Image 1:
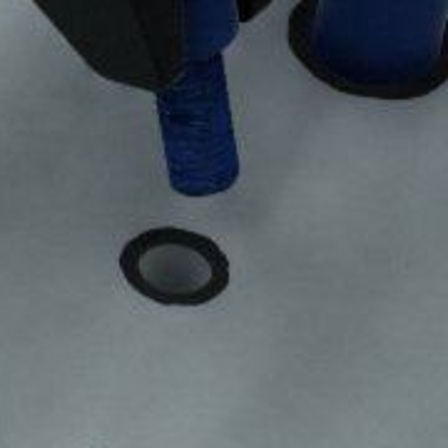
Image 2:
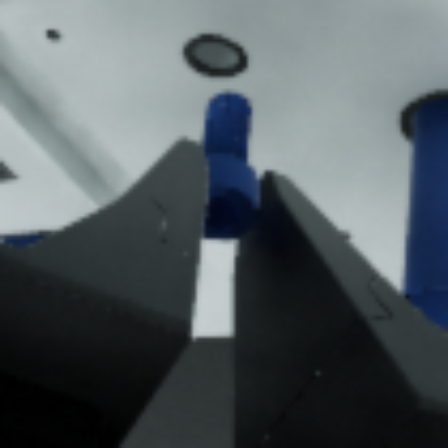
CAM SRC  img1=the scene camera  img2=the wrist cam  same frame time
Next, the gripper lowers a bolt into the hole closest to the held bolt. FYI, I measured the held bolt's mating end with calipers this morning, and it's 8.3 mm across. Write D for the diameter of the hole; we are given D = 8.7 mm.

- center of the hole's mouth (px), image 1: x=175, y=266
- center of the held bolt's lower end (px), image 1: x=205, y=178
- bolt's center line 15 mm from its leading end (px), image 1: x=189, y=72
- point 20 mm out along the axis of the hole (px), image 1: x=197, y=147
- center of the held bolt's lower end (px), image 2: x=229, y=109
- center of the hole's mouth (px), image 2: x=215, y=57
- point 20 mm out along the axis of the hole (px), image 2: x=196, y=143
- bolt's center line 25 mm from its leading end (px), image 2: x=220, y=200
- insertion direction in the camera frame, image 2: [0.17, -0.71, 0.68]
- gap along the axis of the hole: 11 mm
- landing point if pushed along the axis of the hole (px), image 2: x=238, y=62
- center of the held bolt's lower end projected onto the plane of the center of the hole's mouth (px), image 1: x=192, y=243
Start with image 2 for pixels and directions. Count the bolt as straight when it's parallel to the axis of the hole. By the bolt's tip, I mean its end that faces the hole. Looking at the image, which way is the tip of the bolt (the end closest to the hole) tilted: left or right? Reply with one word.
left
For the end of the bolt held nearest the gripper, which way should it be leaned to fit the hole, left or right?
left
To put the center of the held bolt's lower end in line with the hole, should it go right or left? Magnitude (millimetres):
left, 5 mm
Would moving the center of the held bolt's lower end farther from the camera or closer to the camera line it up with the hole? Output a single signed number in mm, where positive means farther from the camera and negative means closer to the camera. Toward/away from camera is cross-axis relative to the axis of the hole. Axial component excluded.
0
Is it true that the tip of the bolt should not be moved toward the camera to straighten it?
No
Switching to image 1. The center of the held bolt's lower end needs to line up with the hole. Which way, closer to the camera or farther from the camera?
closer
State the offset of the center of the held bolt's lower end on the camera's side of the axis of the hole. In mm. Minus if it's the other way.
-4
